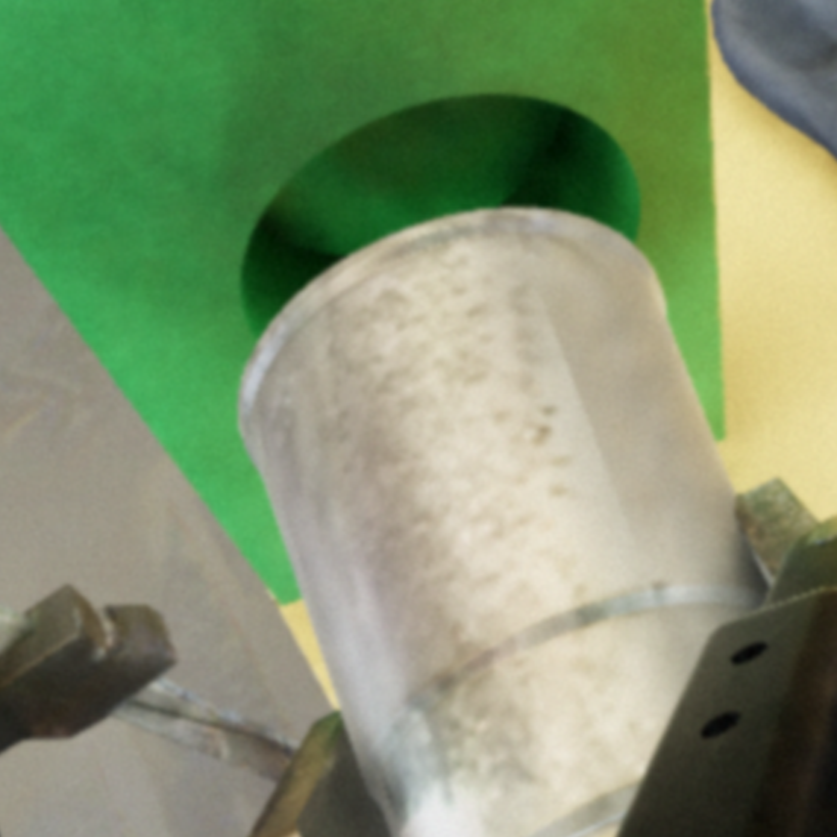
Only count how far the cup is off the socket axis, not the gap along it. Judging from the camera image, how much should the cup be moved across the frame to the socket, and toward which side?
4.6 mm toward the right

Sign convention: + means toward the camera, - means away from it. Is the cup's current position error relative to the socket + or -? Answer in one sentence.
The error is +.
